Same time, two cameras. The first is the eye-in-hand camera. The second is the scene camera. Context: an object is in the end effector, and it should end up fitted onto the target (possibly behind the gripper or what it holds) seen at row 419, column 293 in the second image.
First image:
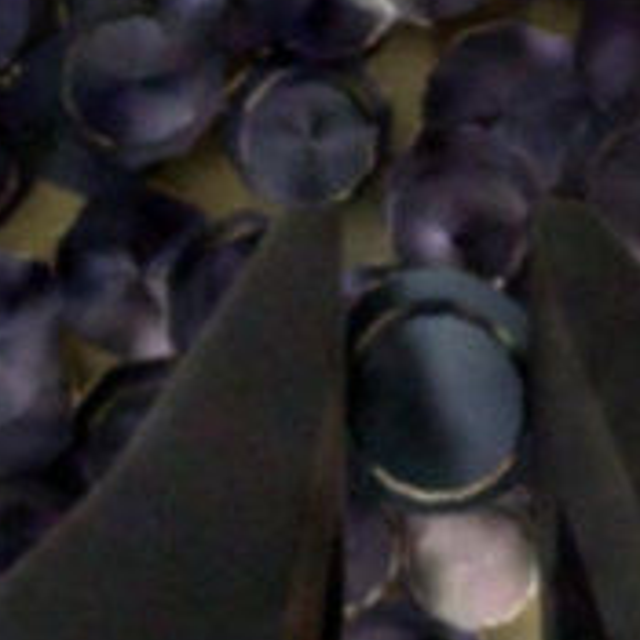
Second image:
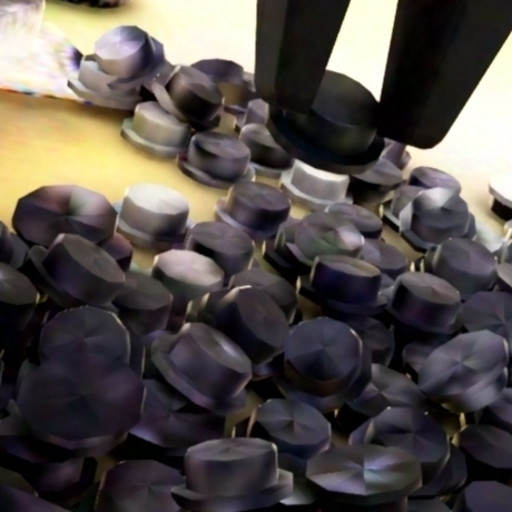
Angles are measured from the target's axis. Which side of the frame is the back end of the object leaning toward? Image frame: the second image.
Right
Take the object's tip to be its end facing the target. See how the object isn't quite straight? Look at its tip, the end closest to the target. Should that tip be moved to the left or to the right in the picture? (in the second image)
Right
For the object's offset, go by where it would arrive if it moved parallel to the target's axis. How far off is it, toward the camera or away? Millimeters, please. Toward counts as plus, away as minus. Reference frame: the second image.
-1.7 mm
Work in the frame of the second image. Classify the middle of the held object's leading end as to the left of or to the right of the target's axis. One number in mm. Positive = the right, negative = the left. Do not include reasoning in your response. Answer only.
-6.6
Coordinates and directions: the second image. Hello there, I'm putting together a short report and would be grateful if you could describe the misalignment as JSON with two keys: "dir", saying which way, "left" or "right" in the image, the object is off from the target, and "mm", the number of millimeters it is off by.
{"dir": "left", "mm": 6.6}
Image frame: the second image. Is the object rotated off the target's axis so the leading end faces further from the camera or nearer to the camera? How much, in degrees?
12° further
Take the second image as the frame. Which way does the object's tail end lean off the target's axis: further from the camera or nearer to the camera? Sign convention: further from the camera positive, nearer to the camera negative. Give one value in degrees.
-12
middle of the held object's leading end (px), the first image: x=434, y=386
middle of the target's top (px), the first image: x=309, y=143
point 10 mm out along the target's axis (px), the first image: x=313, y=187
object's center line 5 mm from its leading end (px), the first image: x=438, y=403
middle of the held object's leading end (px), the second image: x=323, y=133
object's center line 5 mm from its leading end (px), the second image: x=339, y=96
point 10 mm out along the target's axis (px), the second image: x=316, y=352
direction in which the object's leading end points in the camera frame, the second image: [-0.41, 0.66, 0.63]
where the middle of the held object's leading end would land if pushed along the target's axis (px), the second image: x=243, y=396
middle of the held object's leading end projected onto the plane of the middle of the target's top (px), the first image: x=391, y=186
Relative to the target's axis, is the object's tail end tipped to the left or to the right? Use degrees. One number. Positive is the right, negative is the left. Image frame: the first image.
-1
